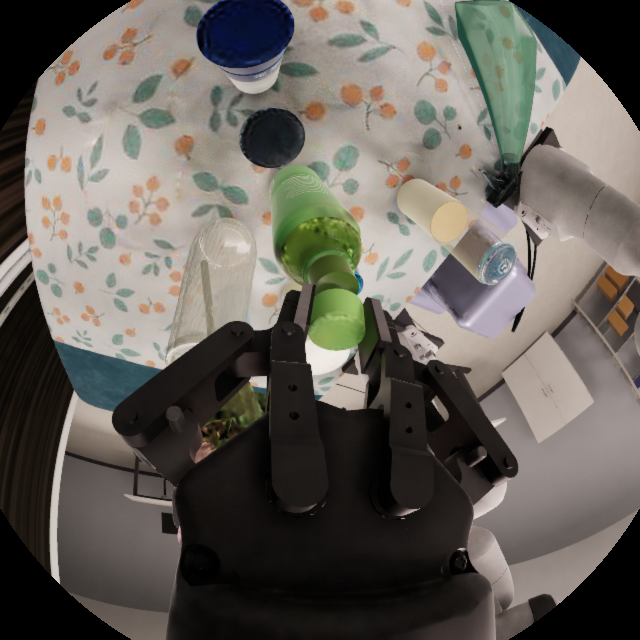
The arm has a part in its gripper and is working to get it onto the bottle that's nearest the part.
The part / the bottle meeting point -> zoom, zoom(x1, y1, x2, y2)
zoom(270, 250, 380, 360)
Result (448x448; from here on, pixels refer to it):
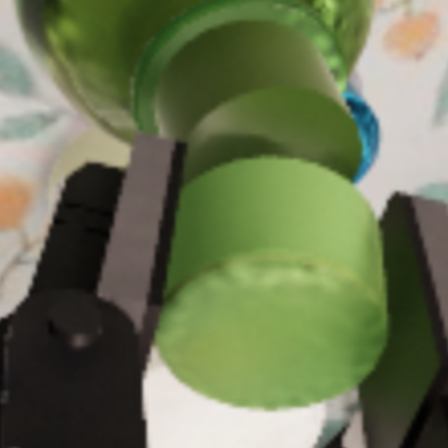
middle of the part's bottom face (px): (270, 241)
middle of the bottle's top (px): (269, 167)
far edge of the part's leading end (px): (295, 314)
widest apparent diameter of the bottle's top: 192 px
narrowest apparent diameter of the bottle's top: 144 px
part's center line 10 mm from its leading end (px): (270, 296)
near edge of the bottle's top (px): (243, 94)
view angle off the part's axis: 44°
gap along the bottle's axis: 8 mm
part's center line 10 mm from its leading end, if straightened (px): (288, 295)
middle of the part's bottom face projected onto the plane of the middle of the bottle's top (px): (256, 202)
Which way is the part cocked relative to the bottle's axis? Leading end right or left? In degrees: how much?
13° right
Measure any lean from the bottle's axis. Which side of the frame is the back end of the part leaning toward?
Left
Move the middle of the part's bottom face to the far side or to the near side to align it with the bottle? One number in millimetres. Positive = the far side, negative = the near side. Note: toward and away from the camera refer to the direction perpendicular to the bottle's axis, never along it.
-5
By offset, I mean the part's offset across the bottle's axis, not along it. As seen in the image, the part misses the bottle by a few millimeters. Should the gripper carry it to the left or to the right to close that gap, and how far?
To the right, 3 mm
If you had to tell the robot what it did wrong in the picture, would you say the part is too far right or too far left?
I'd say it's too far left.
